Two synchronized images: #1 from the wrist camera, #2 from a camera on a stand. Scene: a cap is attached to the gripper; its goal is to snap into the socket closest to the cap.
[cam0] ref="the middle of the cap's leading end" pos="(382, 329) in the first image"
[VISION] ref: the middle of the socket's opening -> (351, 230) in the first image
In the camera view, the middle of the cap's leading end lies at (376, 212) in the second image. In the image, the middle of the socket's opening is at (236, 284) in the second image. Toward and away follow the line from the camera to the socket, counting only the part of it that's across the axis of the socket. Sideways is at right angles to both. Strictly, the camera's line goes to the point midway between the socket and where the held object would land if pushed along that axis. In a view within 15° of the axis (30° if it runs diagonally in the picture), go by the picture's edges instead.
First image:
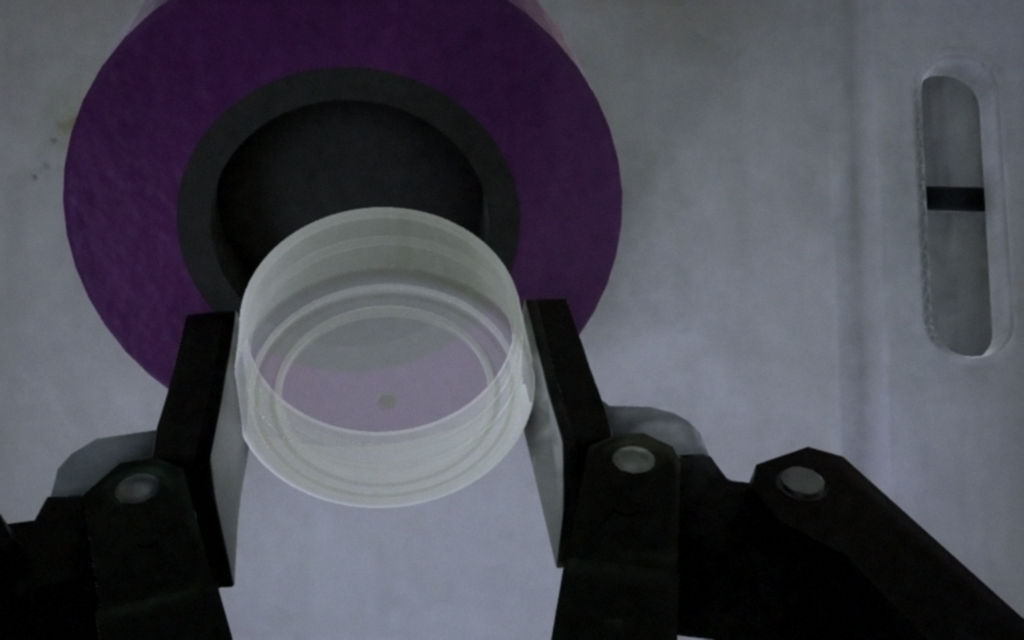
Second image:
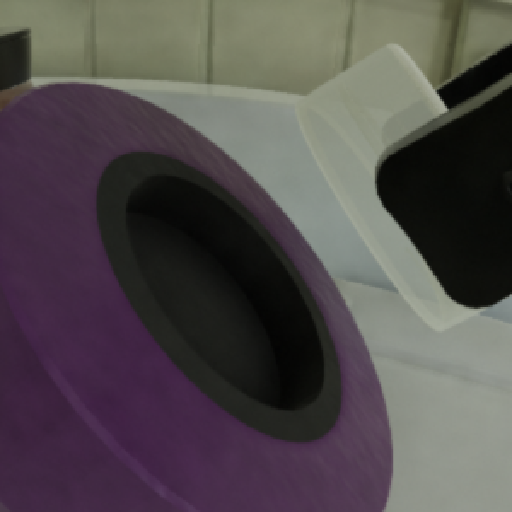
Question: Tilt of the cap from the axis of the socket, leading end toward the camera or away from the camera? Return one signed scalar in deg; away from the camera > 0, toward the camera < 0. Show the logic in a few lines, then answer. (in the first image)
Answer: Leading end at (382, 329)
10 mm back along its center line: (384, 367)
If it were straight, that would be at (383, 364)
The difference has a component of 3.2 px away from the camera
At about 5.56 px/mm, that's 3.2 / 5.56 = 0.6 mm
Its tail end leans asin(0.6 / 10) = 3° that way, so its leading end points toward the camera
=> -3
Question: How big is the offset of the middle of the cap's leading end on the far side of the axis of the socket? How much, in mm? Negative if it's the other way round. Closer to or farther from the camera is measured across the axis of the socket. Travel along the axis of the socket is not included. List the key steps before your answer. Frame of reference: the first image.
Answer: The first image: leading end at (382, 329), socket at (351, 230)
The second image: leading end at (376, 212), socket at (236, 284)
Let g be the gap along the axis, d the offset away from the first image's camera, and s the offset to the right in the first image
s ≈ 5.0 mm
In the first image it looks 15.2 mm out along the axis: 0.46 g + 0.89 d - 0.02 s = 15.2
In the second image it looks 25.2 mm out along the axis: 0.91 g + 0.04 d + 0.42 s = 25.2
Solving: g = 25.2 mm, d = 4.2 mm
=> +4.2
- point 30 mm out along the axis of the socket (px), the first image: (350, 321)
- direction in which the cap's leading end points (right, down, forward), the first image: [-0.12, -0.57, 0.81]
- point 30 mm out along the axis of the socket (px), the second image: (382, 180)
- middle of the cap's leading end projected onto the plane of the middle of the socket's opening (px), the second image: (259, 293)
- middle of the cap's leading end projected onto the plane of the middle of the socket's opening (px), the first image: (380, 252)
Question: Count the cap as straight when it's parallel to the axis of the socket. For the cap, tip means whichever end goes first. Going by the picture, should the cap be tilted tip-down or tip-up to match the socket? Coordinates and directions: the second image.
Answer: tip-down
